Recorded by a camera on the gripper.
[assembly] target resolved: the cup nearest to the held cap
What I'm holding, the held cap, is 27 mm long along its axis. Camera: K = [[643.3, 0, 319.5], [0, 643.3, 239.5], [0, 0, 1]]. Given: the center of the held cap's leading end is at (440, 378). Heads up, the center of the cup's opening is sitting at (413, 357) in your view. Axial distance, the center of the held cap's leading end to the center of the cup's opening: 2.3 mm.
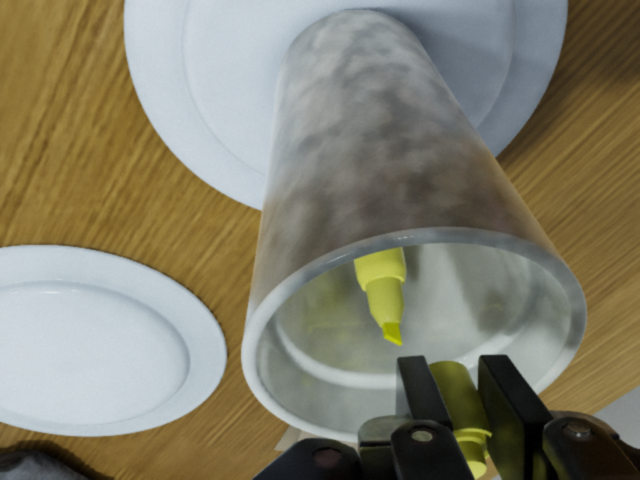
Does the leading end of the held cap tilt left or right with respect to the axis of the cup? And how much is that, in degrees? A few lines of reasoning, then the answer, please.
Leading end at (440, 378)
10 mm back along its center line: (449, 410)
If it were straight, that would be at (448, 410)
The difference has a component of 0.8 px right
At about 3.94 px/mm, that's 0.8 / 3.94 = 0.2 mm
Its rear end leans asin(0.2 / 10) = 1° that way, so its leading end points left
Answer: Left, 1°

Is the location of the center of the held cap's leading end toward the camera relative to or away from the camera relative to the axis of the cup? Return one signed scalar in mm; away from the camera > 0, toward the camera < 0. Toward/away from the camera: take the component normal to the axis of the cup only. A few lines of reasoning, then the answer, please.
Leading end at (440, 378), cup at (413, 357)
Gap along the axis ≈ 2.3 mm
Pushed straight in, it lands at (438, 370)
Its miss has a component of 18.1 px away from the camera
Scale that way ≈ 2.19 px/mm
Offset = 18.1 / 2.19 = 8.3 mm
Answer: 8.3

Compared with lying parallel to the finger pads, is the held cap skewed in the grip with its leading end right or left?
Left

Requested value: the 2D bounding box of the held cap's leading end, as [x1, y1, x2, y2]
[411, 359, 468, 395]

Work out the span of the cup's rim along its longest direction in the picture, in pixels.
319 px

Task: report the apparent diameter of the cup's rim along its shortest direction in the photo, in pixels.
188 px

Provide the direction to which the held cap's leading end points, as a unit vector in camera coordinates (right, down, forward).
[-0.09, -0.66, 0.75]
